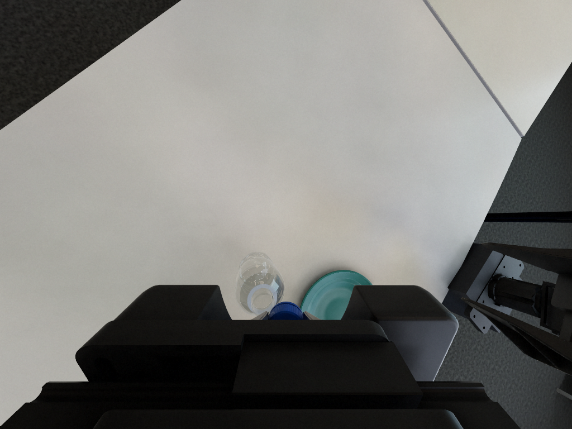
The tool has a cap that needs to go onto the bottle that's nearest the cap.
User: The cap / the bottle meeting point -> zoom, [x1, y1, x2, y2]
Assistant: [220, 270, 320, 370]
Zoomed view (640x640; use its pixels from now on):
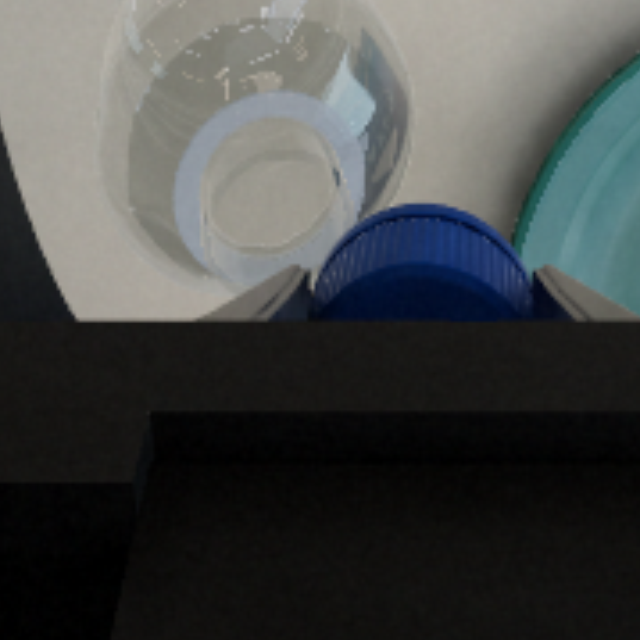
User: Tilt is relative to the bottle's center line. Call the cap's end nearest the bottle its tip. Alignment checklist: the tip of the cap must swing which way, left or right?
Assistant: left
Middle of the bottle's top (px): [278, 225]
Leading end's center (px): [423, 316]
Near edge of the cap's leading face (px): [391, 205]
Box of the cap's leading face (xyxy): [311, 202, 536, 430]
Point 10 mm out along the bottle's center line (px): [285, 259]
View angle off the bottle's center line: 27 degrees
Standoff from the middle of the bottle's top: 30 mm
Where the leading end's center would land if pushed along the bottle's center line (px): [379, 206]
